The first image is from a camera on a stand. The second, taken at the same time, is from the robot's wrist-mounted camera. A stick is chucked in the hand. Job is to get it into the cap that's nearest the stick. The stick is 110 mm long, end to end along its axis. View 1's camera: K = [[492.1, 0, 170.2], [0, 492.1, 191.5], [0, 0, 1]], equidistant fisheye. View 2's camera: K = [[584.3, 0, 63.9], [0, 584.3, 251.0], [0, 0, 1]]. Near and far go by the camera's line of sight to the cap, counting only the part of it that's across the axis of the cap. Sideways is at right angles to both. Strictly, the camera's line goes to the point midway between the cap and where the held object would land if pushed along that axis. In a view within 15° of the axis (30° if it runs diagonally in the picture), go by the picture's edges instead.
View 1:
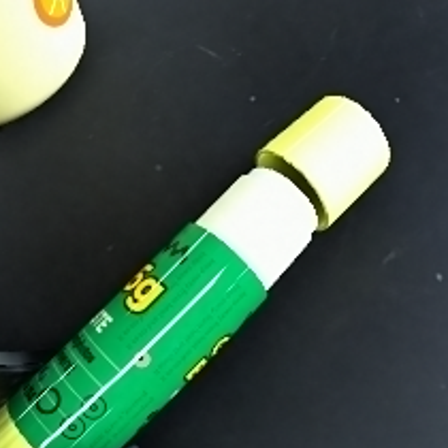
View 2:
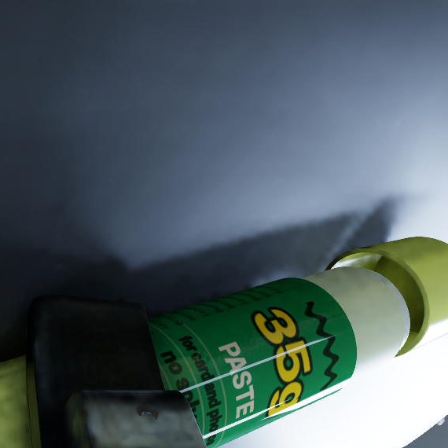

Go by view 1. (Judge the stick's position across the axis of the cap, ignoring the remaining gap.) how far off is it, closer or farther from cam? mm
closer, 1.9 mm
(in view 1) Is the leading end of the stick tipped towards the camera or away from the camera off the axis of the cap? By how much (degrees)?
1° away
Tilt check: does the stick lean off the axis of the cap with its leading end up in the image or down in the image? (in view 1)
up
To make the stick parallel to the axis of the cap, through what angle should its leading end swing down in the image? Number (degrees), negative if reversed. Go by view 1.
+6
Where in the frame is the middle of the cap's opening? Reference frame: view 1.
[290, 191]
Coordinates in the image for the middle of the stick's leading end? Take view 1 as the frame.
[284, 198]
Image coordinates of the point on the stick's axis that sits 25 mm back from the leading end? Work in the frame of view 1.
[226, 261]
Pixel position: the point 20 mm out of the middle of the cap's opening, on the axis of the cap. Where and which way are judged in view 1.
[241, 235]
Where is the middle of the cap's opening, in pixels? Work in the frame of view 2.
[369, 303]
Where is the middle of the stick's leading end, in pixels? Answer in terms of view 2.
[364, 312]
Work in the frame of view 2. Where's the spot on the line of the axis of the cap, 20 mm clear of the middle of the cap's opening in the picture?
[326, 317]
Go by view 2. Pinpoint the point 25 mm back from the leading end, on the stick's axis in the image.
[301, 336]
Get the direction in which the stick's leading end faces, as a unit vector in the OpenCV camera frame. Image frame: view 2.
[0.86, -0.18, 0.48]
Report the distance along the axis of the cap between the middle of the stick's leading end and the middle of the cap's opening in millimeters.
3.7 mm
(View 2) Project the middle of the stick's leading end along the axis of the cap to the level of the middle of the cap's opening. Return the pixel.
[371, 310]
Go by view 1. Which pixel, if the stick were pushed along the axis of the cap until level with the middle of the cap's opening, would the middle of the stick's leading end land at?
[293, 190]
